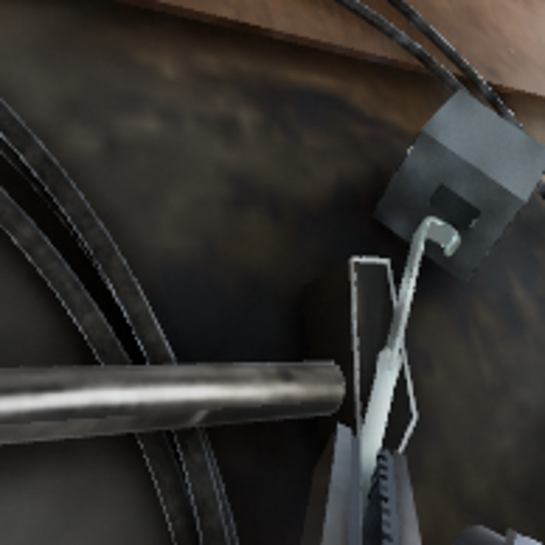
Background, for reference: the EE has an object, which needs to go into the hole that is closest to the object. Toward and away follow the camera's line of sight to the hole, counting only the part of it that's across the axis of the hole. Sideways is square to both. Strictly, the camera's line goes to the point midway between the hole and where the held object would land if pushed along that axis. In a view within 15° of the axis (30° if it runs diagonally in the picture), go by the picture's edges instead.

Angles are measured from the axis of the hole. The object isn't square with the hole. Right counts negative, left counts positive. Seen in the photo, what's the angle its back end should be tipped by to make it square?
15°
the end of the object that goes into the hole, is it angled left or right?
left
